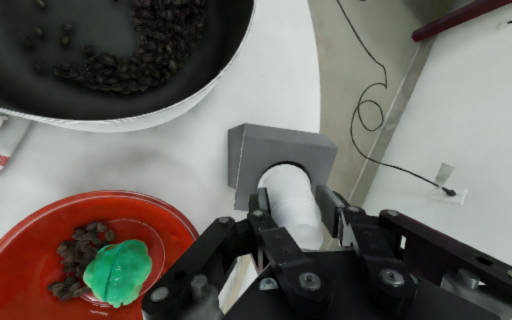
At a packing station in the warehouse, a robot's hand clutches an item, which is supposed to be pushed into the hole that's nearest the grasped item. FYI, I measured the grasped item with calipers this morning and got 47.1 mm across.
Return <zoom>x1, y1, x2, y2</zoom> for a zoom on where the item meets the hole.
<zoom>210, 100, 380, 270</zoom>
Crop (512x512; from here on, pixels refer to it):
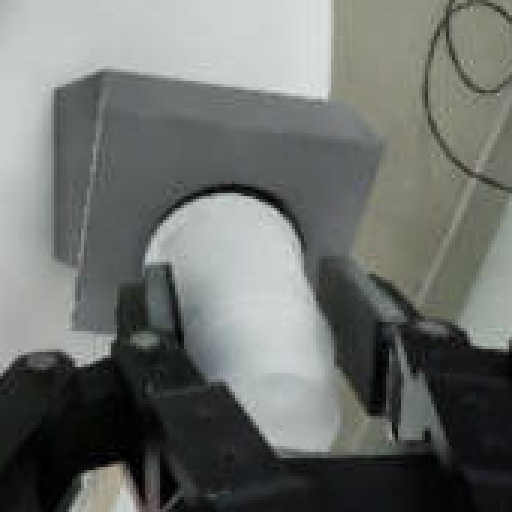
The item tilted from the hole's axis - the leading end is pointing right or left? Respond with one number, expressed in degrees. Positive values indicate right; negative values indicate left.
-1
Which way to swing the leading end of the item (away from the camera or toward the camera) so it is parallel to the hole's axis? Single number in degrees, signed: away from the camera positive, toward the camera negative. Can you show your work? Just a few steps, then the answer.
If it were straight, the item would be seen about 33° from end-on
It's seen about 29° from end-on
Its back end leans 33 - 29 = 4° toward the camera, so its leading end points away from the camera
=> -4
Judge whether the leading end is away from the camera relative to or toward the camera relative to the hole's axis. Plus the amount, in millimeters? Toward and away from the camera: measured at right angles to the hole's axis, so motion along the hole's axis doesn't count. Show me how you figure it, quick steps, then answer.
Leading end at (222, 266), hole at (226, 256)
Gap along the axis ≈ 2.6 mm
Pushed straight in, it lands at (221, 261)
Its miss has a component of 3.5 px away from the camera
Scale that way ≈ 2.82 px/mm
Offset = 3.5 / 2.82 = 1.2 mm
=> Away, 1.2 mm
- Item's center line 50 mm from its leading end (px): (256, 368)
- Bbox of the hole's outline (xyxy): [147, 184, 306, 322]
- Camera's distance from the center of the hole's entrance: 20.8 cm
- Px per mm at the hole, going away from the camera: 2.8
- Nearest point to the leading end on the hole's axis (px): (227, 261)
